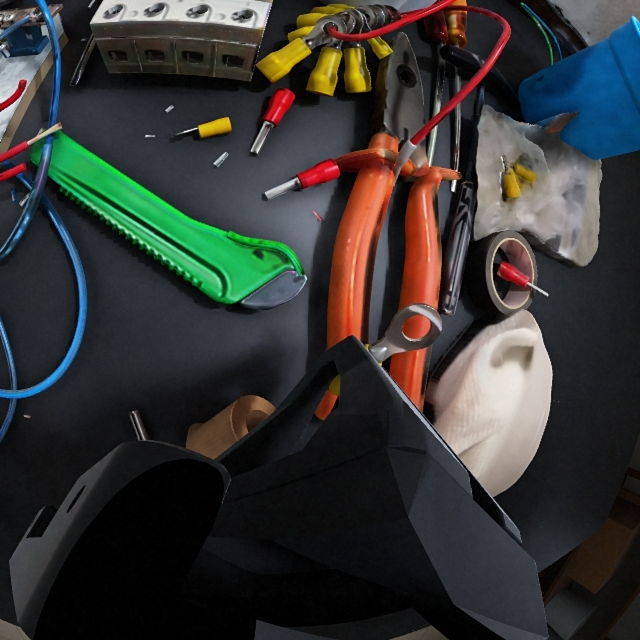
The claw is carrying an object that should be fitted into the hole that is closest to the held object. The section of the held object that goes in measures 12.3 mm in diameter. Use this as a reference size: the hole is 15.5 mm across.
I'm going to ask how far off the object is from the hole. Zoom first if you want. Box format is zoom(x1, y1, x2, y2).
zoom(160, 220, 430, 490)
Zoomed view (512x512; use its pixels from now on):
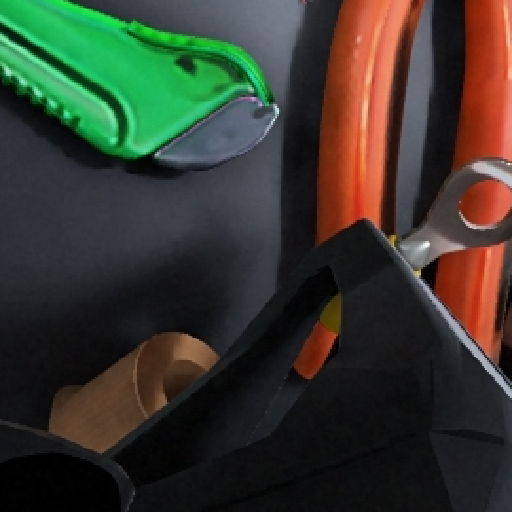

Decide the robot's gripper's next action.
Tilt the object's tail end 3.1° toward the camera, pivoting on its leading end. Shift the object 0.99 cm toward the camera. Then guide it straight in.
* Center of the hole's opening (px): [193, 393]
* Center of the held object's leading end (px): [325, 306]
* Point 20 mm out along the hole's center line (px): [260, 353]
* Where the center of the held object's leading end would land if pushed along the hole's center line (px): [218, 374]
